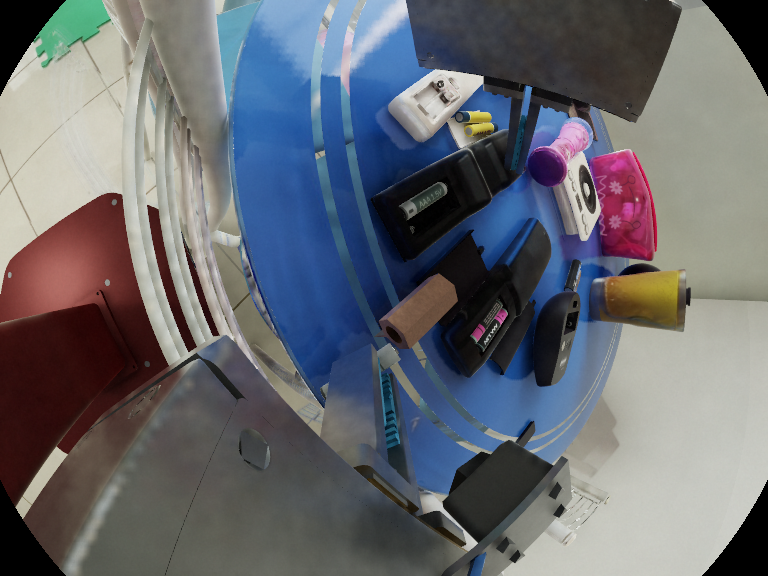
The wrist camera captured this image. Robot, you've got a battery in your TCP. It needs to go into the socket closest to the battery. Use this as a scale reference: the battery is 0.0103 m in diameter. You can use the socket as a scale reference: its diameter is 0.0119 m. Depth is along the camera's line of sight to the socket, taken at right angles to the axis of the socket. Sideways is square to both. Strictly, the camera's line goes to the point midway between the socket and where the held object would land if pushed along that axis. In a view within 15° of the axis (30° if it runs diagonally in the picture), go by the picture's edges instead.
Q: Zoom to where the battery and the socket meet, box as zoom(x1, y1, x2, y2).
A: zoom(360, 290, 460, 390)
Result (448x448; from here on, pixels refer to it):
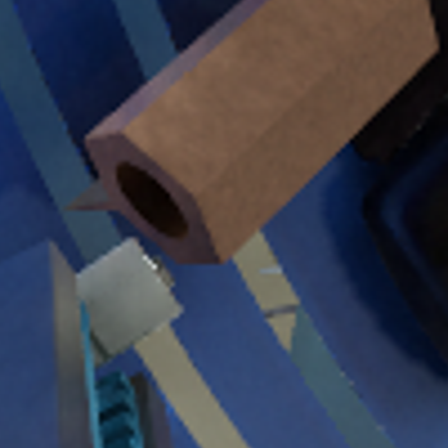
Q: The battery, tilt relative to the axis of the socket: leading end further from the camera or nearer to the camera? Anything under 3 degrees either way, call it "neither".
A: Nearer
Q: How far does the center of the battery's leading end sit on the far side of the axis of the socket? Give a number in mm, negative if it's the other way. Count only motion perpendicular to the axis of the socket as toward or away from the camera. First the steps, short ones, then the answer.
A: Leading end at (166, 268), socket at (151, 201)
Gap along the axis ≈ 5.9 mm
Pushed straight in, it lands at (201, 235)
Its miss has a component of 13.5 px nearer to the camera
Scale that way ≈ 3.11 px/mm
Offset = 13.5 / 3.11 = 4.3 mm
Answer: -4.3
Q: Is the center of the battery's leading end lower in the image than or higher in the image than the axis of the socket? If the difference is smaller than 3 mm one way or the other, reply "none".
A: Lower
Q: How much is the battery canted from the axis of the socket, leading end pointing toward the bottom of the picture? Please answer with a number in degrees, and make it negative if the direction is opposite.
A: 9
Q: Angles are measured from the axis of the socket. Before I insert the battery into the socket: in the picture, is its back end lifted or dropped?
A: Lifted
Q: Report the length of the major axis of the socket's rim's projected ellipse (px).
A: 100
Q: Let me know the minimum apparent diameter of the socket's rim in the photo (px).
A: 36
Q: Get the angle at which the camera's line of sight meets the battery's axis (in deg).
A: 89
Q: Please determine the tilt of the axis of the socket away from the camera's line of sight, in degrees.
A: 69
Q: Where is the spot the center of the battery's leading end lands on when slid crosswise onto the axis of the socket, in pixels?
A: (116, 233)
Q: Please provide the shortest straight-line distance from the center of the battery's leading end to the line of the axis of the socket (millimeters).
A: 8.2
